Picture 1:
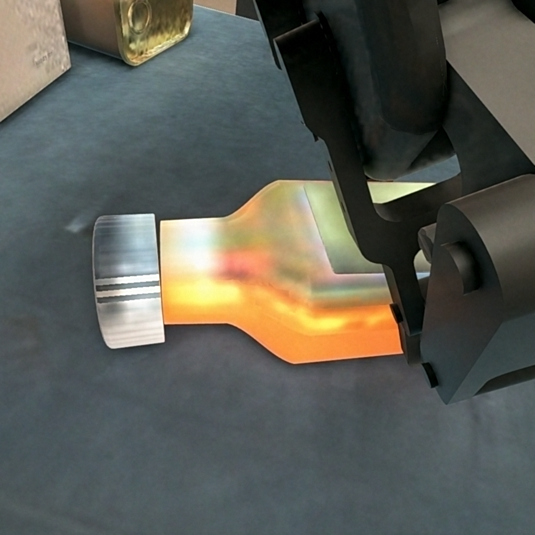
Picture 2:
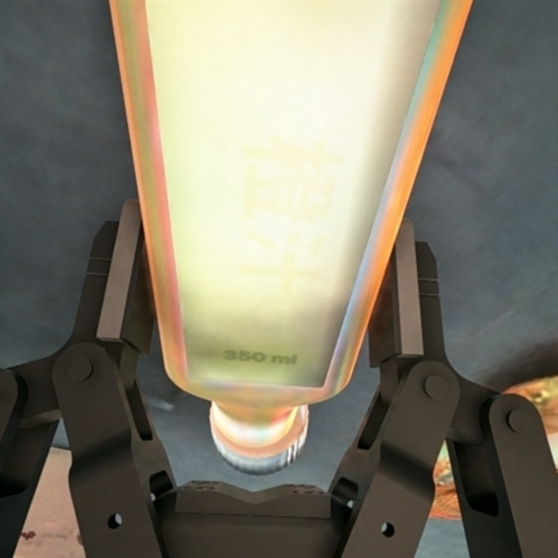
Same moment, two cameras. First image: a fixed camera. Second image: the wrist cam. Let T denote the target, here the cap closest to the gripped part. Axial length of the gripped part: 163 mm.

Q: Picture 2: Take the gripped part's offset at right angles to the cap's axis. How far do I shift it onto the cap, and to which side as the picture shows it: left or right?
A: 2 mm to the right

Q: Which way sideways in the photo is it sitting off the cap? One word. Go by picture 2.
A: left

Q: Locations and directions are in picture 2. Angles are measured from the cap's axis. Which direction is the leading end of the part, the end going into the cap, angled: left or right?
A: left
